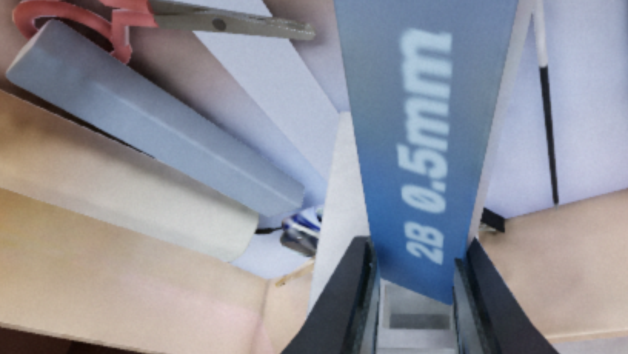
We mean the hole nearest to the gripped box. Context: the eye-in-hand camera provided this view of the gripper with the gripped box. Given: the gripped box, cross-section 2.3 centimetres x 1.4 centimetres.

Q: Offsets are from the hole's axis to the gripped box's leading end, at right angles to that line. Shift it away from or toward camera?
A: Toward
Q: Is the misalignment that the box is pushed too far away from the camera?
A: Yes
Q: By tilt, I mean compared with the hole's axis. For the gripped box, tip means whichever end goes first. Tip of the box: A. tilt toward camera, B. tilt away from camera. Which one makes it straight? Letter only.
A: B
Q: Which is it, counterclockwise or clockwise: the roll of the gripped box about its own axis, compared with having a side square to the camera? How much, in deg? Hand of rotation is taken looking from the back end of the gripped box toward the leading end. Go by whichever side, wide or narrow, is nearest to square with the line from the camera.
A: 21° clockwise
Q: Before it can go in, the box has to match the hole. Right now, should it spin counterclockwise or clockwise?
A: counterclockwise
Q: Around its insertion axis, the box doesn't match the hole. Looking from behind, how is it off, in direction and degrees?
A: Clockwise by 22°
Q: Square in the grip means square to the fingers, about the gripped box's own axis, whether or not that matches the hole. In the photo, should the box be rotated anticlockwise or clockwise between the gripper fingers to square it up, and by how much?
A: It should be rotated 24° anticlockwise between the fingers.
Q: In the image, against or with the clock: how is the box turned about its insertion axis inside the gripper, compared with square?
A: with the clock
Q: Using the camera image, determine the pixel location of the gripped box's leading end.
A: (423, 272)
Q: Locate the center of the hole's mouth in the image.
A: (421, 306)
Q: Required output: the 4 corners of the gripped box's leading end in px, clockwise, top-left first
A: (397, 240), (469, 266), (452, 307), (375, 277)
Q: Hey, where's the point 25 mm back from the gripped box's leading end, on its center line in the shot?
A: (425, 218)
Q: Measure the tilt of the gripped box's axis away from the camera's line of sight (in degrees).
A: 30
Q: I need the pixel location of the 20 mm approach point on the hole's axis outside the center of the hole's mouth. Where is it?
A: (422, 282)
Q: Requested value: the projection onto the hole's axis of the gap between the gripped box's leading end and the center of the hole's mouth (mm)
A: 14.6
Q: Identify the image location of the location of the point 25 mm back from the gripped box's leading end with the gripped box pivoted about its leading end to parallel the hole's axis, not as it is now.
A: (425, 227)
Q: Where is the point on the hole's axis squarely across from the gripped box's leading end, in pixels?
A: (422, 289)
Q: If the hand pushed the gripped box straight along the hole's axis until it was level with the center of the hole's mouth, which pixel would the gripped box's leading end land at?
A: (422, 290)
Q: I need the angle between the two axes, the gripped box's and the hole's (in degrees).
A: 6
